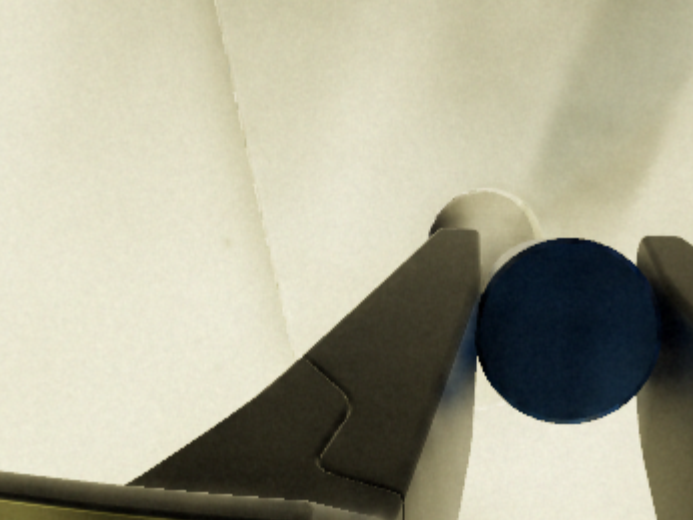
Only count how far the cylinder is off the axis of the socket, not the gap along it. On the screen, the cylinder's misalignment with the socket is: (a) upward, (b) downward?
(b) downward
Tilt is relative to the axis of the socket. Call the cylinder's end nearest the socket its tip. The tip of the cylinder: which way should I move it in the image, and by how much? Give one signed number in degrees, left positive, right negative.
3°
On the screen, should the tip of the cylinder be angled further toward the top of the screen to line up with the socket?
Yes
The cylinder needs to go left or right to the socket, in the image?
Left
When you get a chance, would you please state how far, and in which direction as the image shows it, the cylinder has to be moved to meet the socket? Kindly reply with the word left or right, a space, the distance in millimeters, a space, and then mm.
left 6.8 mm
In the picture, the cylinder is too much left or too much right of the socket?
Too much right
